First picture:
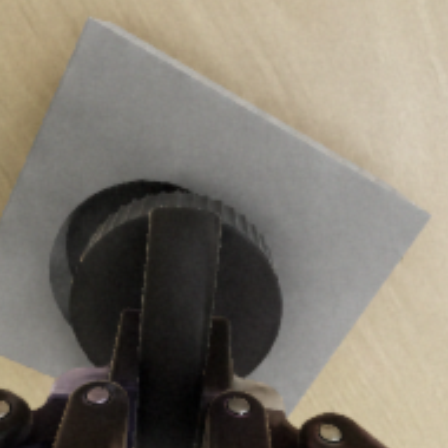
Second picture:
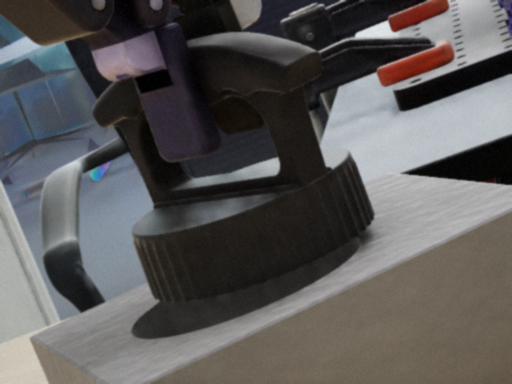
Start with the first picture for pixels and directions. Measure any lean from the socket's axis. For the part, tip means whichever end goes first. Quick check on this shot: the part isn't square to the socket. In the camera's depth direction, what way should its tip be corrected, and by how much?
Away from the camera, 2°
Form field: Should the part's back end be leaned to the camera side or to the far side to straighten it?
The back end should be leaned 2° to the camera side.
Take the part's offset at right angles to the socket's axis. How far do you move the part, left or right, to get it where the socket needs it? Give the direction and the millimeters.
10.7 mm left
